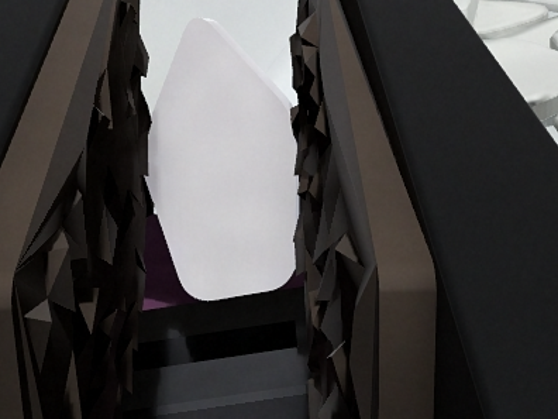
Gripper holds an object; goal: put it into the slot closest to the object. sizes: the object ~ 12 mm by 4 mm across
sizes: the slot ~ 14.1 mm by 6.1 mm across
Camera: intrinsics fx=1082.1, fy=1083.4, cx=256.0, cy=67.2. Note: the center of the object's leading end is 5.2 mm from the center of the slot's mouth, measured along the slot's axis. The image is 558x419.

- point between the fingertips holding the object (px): (219, 77)
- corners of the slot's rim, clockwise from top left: (129, 344), (295, 320), (297, 347), (119, 373)
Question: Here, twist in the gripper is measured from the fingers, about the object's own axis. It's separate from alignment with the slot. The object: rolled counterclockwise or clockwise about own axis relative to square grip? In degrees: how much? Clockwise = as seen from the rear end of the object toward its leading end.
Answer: clockwise, 10°
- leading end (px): (244, 291)
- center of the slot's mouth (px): (210, 345)
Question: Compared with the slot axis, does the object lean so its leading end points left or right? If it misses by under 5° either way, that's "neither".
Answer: neither
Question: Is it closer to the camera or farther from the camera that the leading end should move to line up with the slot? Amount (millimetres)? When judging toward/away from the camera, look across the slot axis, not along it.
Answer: farther, 3.7 mm
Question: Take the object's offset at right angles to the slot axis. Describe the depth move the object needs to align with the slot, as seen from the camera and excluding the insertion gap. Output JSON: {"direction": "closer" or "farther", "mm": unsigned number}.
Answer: {"direction": "farther", "mm": 3.7}
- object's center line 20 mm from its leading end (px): (208, 34)
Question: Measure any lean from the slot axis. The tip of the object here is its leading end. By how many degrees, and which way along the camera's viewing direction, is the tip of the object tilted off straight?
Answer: 7° toward the camera
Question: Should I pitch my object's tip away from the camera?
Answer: Yes.
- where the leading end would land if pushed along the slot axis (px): (254, 355)
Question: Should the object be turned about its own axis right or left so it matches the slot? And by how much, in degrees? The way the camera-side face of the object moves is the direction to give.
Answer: right, 8°
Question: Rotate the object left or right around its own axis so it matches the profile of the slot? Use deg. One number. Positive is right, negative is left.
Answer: 8
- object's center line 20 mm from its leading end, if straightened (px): (202, 36)
